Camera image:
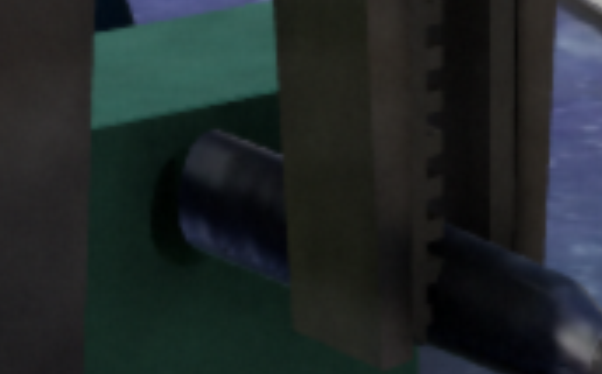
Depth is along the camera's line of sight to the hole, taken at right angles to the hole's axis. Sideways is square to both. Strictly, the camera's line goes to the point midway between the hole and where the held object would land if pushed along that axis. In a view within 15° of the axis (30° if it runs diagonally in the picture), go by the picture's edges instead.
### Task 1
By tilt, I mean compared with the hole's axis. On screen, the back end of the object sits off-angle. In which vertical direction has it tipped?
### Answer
Up

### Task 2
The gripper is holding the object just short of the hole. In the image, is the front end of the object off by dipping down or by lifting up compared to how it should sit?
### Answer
down

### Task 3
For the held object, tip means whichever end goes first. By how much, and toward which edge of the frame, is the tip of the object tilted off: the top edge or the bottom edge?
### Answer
8° toward the bottom edge

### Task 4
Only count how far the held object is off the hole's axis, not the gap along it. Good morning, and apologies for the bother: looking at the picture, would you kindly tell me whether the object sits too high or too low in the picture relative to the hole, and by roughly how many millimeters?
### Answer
Too high, by 2.5 mm

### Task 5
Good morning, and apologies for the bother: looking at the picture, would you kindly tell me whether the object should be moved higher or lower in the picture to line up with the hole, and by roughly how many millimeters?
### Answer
Lower, by 2.5 mm

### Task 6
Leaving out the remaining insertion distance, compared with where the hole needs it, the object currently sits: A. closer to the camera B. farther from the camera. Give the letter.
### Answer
A

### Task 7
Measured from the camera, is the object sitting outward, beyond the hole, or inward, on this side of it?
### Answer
Inward

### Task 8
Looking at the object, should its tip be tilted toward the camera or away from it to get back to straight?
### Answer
away

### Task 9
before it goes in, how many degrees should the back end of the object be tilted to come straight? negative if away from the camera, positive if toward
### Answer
+9°
